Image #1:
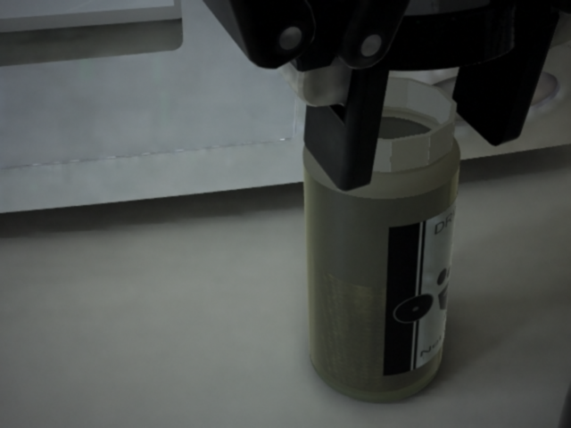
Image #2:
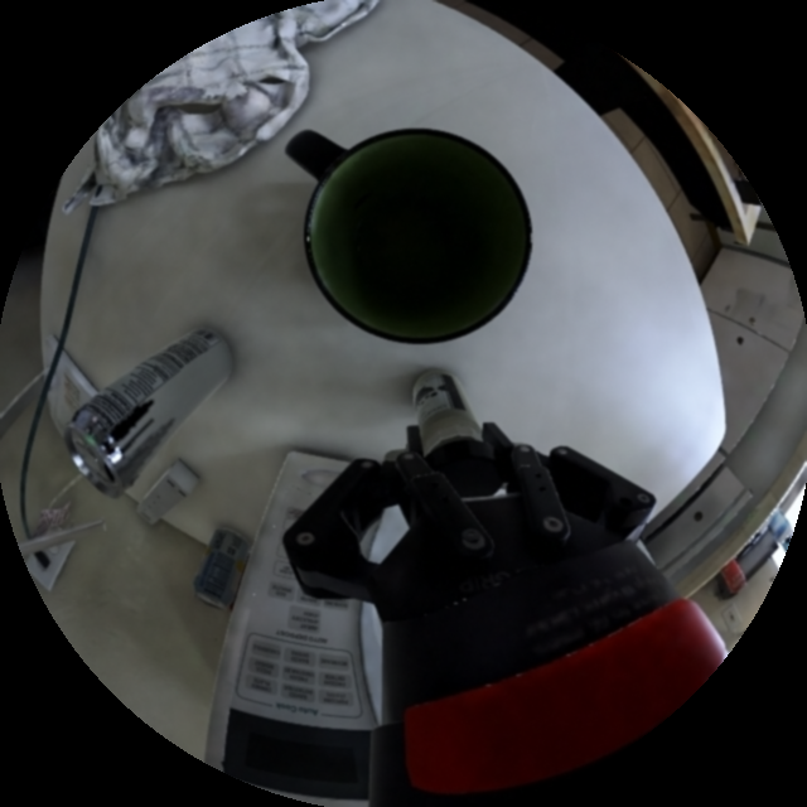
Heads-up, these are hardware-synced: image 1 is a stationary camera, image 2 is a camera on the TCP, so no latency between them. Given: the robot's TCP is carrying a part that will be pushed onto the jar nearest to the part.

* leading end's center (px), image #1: (420, 42)
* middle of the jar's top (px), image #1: (382, 106)
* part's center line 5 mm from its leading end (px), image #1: (420, 21)
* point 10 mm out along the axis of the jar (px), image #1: (383, 70)
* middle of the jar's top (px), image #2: (456, 458)
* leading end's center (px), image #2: (459, 468)
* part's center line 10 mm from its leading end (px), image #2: (462, 483)
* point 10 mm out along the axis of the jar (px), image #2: (459, 469)
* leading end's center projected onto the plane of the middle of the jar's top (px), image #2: (453, 444)
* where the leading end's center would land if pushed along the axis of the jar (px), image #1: (416, 119)
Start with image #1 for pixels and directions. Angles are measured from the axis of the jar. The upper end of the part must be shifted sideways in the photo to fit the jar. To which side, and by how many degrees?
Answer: Right, 4°
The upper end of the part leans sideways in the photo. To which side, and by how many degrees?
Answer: Left, 4°
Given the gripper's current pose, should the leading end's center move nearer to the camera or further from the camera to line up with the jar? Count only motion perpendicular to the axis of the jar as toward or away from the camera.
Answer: further
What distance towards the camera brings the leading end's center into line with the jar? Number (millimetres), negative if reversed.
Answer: -7.3
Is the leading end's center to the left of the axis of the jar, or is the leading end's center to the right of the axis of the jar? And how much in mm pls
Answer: right, 8.8 mm
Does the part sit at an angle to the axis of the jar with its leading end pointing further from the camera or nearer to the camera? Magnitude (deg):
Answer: nearer, 6 deg
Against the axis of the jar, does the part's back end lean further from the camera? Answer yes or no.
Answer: yes
